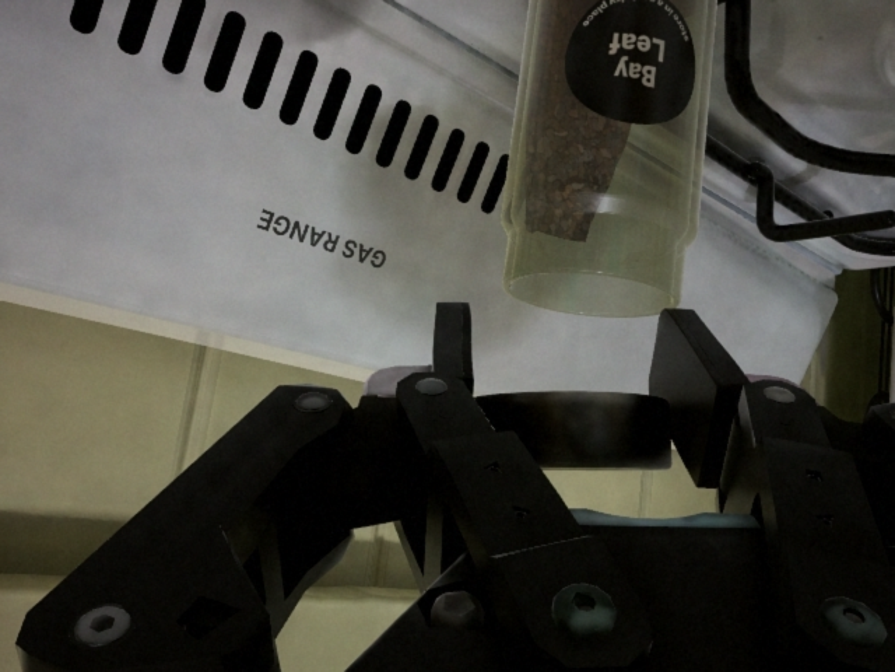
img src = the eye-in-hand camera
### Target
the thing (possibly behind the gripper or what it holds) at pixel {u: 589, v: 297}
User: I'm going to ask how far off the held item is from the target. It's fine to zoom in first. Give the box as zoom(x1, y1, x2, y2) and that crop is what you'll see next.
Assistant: zoom(440, 150, 770, 480)
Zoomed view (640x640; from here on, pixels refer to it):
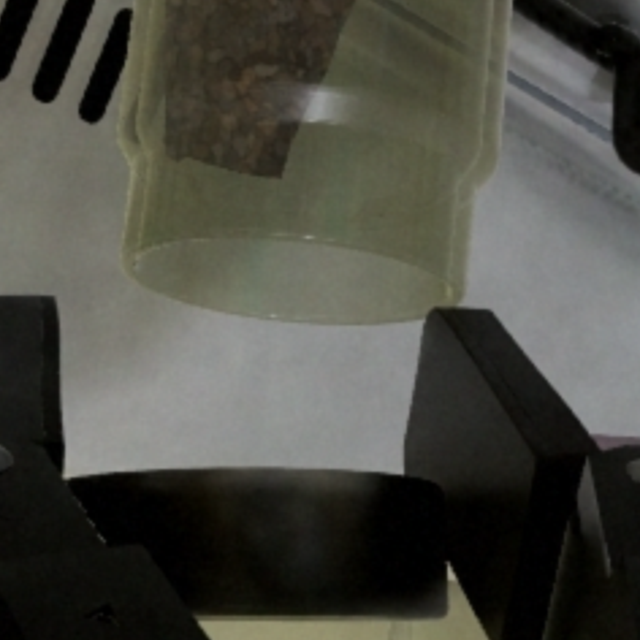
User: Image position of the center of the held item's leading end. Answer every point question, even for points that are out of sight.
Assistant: (236, 488)
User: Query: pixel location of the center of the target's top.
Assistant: (288, 286)
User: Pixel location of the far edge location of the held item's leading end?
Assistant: (236, 505)
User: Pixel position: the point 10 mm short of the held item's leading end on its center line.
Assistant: (238, 580)
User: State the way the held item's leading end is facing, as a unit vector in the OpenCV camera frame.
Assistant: [0.01, -0.98, 0.18]
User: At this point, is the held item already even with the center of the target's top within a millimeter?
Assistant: No
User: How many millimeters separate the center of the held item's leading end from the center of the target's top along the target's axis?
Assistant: 23.1 mm
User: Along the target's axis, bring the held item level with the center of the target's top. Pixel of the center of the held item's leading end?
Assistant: (260, 284)
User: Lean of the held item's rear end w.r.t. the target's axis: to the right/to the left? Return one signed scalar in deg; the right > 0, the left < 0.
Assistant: +7
